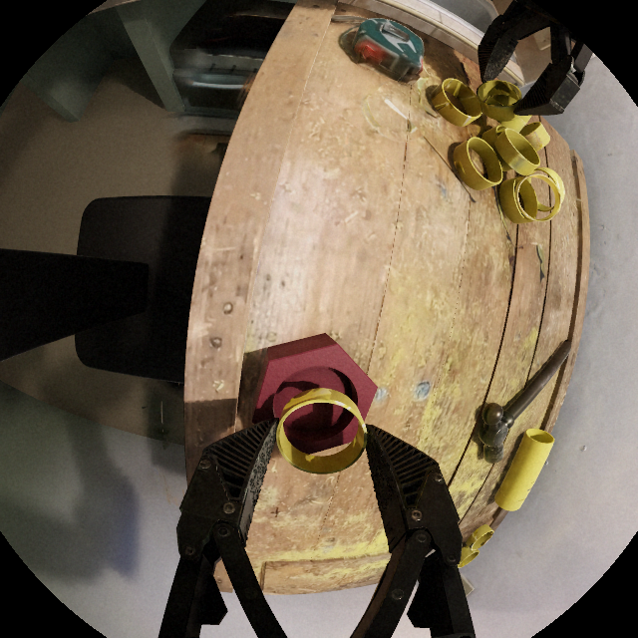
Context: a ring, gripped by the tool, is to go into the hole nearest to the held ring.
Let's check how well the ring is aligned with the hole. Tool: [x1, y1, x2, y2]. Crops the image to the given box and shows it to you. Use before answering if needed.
[210, 340, 390, 520]
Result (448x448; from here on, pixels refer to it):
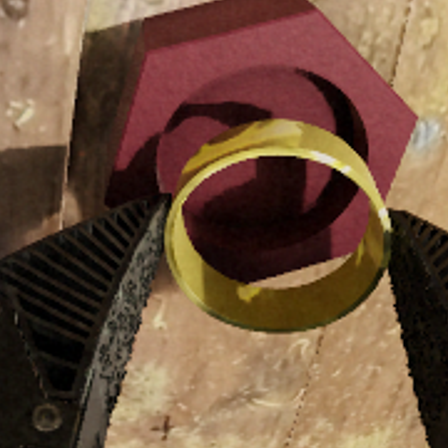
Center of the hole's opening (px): (265, 164)
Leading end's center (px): (275, 211)
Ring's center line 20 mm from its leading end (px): (278, 248)
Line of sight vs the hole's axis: 29°
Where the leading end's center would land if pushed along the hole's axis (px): (268, 192)
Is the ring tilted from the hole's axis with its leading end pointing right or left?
Right
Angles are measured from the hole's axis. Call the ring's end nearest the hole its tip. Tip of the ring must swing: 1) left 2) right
1
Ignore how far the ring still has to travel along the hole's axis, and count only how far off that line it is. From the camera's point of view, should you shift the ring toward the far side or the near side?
The near side
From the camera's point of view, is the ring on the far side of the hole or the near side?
The far side
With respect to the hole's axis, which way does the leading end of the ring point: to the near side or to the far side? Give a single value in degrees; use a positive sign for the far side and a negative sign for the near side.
+9
